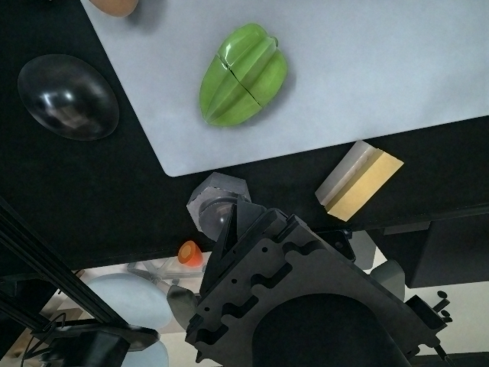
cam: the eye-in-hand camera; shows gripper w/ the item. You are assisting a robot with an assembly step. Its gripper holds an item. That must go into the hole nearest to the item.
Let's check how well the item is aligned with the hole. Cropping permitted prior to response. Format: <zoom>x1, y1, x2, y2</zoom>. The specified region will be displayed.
<zoom>180, 150, 310, 280</zoom>
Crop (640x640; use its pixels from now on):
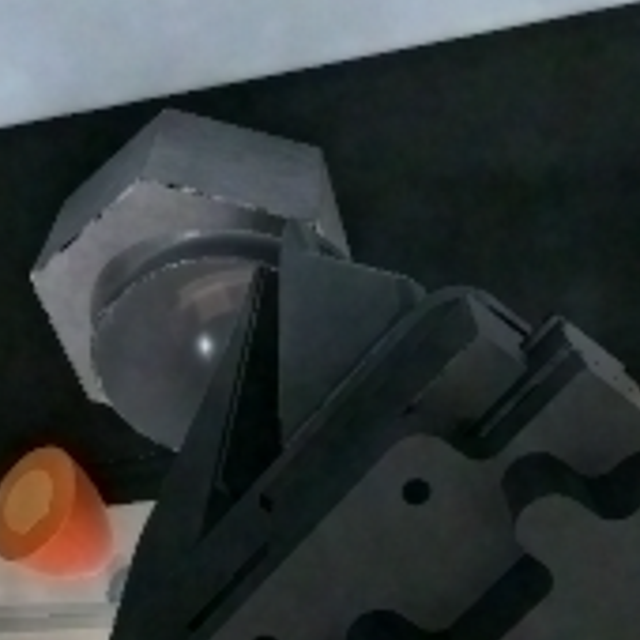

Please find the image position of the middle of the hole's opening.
(196, 318)

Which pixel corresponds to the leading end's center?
(243, 278)

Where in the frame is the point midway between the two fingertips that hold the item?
(304, 251)

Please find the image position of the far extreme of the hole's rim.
(183, 395)

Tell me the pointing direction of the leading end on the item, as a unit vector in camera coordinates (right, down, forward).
[0.03, -0.53, 0.85]

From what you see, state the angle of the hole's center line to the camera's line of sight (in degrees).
41°

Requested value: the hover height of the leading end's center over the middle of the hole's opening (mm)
8 mm

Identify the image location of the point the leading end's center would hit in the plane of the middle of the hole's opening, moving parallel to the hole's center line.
(247, 256)

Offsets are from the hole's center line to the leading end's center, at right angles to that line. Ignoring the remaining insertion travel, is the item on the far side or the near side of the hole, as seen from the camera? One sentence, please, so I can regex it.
It is on the near side.

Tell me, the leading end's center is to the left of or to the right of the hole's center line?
Right

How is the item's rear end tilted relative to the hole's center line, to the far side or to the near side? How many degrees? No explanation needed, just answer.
Far side, 2°
